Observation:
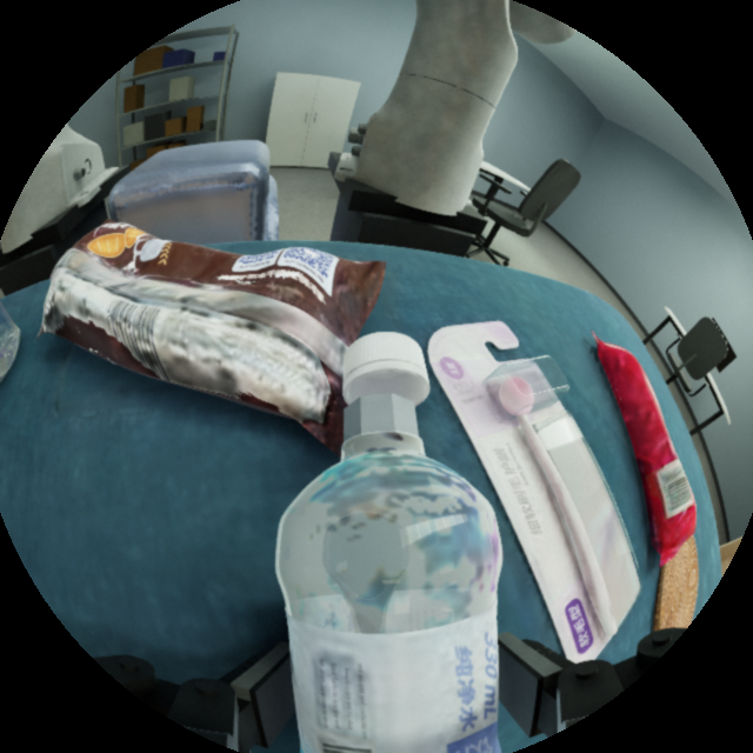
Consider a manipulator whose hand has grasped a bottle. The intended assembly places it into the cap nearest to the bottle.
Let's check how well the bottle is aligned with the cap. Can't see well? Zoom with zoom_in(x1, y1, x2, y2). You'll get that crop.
zoom_in(240, 310, 590, 660)
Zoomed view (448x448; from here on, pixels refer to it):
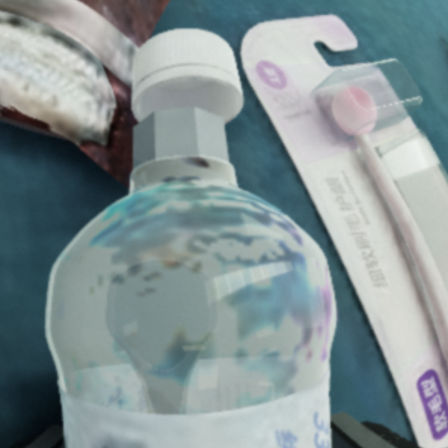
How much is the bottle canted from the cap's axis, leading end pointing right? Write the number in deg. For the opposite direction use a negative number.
+0.7
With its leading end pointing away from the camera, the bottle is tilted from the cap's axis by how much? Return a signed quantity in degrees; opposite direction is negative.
+0.6
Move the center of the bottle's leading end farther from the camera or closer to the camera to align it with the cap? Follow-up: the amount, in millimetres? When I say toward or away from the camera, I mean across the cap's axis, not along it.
1.5 mm closer
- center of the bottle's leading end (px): (179, 131)
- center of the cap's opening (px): (188, 109)
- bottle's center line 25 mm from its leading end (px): (185, 223)
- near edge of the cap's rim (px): (186, 78)
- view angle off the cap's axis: 58.6 degrees
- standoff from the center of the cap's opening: 5.8 mm
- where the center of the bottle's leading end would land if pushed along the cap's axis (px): (178, 112)
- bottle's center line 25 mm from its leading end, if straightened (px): (186, 223)
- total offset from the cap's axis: 3.1 mm
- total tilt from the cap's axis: 0.9 degrees
